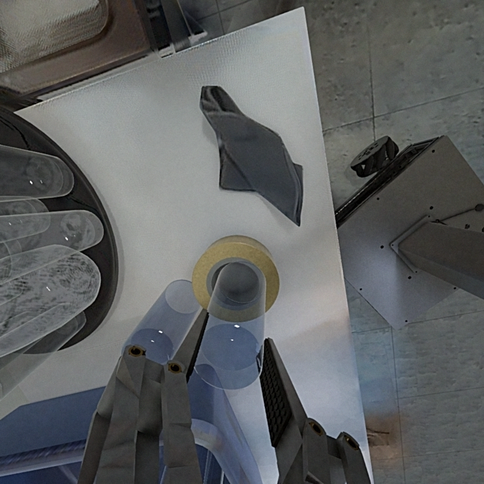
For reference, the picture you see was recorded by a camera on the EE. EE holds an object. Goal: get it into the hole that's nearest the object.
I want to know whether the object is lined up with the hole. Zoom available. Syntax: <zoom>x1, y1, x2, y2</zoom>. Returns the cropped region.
<zoom>130, 230, 320, 420</zoom>
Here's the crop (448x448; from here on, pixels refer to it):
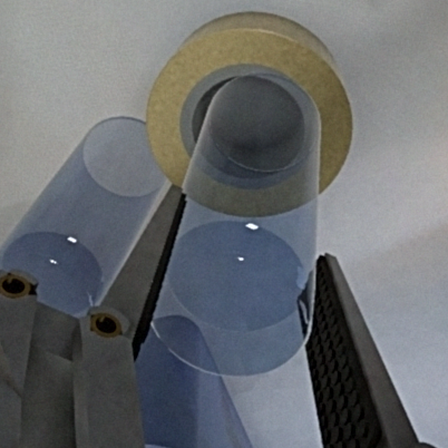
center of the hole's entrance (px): [248, 128]
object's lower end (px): [263, 123]
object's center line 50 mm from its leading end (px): [253, 179]
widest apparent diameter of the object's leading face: 113 px
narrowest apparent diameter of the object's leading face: 98 px
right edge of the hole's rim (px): [304, 137]
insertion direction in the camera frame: [0.05, -0.26, 0.96]
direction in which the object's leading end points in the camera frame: [0.09, -0.32, 0.94]
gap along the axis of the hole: 3.8 mm
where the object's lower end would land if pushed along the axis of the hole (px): [264, 120]
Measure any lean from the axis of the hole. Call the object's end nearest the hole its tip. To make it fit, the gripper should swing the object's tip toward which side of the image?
Left
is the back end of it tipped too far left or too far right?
left
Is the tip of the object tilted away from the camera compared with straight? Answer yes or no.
no
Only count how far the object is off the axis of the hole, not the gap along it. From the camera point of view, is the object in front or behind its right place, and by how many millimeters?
In front, 6.6 mm
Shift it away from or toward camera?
Away
